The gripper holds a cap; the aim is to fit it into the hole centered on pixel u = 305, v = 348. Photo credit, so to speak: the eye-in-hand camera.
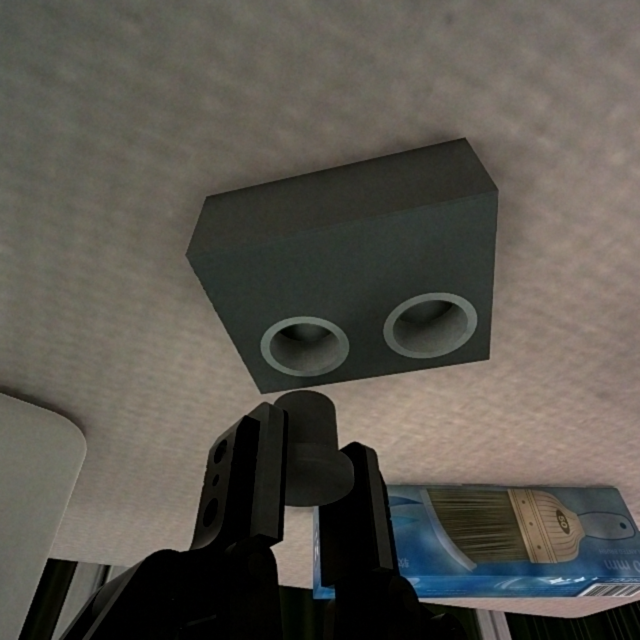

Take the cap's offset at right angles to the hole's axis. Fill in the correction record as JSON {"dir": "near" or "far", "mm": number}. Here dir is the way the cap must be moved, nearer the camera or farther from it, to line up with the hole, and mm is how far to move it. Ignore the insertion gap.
{"dir": "near", "mm": 15.5}
